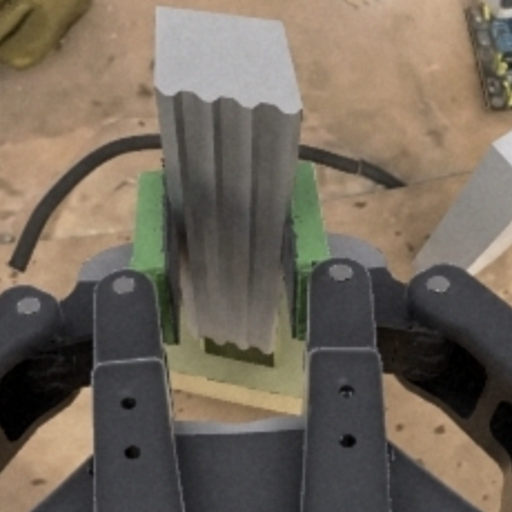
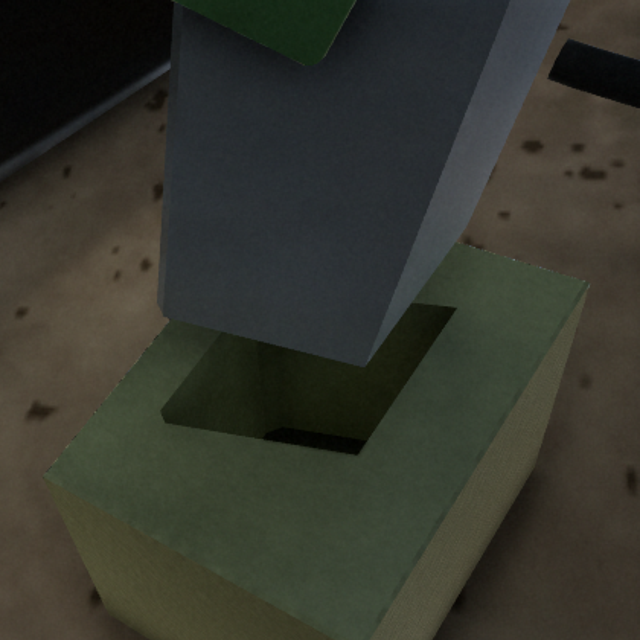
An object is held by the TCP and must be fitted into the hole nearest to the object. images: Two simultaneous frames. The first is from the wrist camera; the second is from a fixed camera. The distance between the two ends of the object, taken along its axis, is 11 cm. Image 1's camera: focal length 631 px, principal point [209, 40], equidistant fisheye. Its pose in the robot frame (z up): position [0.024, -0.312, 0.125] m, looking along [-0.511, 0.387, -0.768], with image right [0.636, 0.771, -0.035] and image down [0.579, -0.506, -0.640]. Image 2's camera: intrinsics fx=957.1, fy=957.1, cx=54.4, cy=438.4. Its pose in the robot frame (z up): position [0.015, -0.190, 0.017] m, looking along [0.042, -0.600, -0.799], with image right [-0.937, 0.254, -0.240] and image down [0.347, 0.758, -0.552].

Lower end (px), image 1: [227, 308]
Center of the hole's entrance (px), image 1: [238, 321]
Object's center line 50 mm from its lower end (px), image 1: [225, 225]
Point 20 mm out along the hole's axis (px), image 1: [238, 306]
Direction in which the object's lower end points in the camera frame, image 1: [0.03, 0.78, 0.62]
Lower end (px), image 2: [311, 267]
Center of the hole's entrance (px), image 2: [304, 363]
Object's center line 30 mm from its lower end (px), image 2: [359, 87]
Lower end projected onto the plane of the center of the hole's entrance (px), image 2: [314, 344]
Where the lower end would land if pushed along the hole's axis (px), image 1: [227, 320]
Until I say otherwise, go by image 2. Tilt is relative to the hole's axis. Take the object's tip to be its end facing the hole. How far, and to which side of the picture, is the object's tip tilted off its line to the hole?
11° to the left
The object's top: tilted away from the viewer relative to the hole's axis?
No
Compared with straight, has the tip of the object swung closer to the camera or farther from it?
farther
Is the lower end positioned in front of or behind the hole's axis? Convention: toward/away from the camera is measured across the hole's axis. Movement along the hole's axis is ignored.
Behind
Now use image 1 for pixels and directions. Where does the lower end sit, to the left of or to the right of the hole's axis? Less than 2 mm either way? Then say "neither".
Left
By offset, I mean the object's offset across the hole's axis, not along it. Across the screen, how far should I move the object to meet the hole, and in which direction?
4 mm to the right
